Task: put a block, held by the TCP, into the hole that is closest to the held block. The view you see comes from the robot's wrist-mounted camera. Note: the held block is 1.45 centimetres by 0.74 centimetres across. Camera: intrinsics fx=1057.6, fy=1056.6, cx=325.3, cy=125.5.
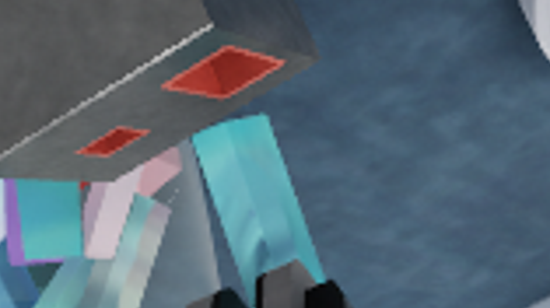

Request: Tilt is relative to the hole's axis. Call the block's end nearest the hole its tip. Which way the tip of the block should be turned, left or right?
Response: It should be turned to the left.
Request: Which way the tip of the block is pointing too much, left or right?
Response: It points too much to the right.
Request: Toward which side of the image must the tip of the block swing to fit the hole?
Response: Left
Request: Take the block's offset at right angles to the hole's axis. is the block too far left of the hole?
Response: yes
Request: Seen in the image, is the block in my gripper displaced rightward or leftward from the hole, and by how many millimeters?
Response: Leftward, 3 mm
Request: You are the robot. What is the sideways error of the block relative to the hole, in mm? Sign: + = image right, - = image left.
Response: -3 mm
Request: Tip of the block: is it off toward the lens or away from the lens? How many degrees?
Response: Toward the lens, 11°
